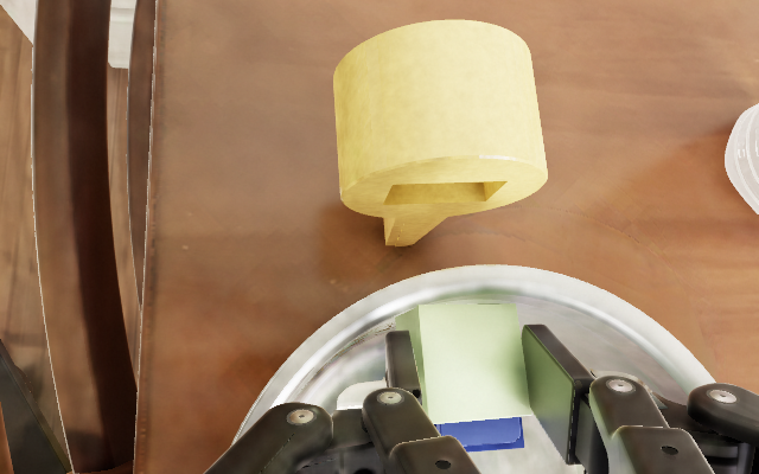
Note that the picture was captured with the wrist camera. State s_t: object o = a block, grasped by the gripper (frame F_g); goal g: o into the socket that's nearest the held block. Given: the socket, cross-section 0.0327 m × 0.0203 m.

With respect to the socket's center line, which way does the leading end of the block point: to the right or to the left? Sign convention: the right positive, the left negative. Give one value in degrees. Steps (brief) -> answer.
Leading end at (454, 309)
30 mm back along its center line: (465, 413)
If it were straight, that would be at (464, 413)
The difference has a component of 0.9 px to the right
At about 3.51 px/mm, that's 0.9 / 3.51 = 0.3 mm
Its tail end leans asin(0.3 / 30) = 1° that way, so its leading end points to the left
So: -1
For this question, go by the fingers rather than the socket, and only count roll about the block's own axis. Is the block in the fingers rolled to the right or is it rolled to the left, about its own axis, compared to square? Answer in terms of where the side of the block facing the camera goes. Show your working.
Across its leading end, its midline runs from (405, 310) to (500, 308)
Square in the fingers, that would run from (402, 313) to (505, 306)
So it's rolled about 16° to the right
So: Right
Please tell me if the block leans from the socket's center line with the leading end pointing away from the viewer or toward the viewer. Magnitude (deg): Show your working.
If it were straight, the block would be seen about 86° from end-on
It's seen about 81° from end-on
Its tail end leans 86 - 81 = 5° toward the viewer, so its leading end points away from the viewer
So: 5° away
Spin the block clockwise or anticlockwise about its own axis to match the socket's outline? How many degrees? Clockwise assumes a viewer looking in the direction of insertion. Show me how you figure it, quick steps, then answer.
Across its leading end, its midline runs from (405, 310) to (500, 308)
Matched to the socket, that would run from (402, 312) to (504, 307)
So it's rolled about 11° clockwise
So: 11° anticlockwise
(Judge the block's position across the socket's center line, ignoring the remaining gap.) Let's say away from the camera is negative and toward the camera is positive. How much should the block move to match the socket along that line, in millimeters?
+12.7 mm
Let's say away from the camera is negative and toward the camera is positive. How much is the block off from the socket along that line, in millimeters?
-12.7 mm
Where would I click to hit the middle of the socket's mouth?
(442, 193)
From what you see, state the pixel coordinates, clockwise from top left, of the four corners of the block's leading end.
(394, 316), (417, 304), (516, 303), (485, 314)
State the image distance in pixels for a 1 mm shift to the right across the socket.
3.5
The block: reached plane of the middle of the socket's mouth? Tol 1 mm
No
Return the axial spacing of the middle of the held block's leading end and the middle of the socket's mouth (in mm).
32.8
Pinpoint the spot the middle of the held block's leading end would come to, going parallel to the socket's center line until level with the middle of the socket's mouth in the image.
(443, 204)
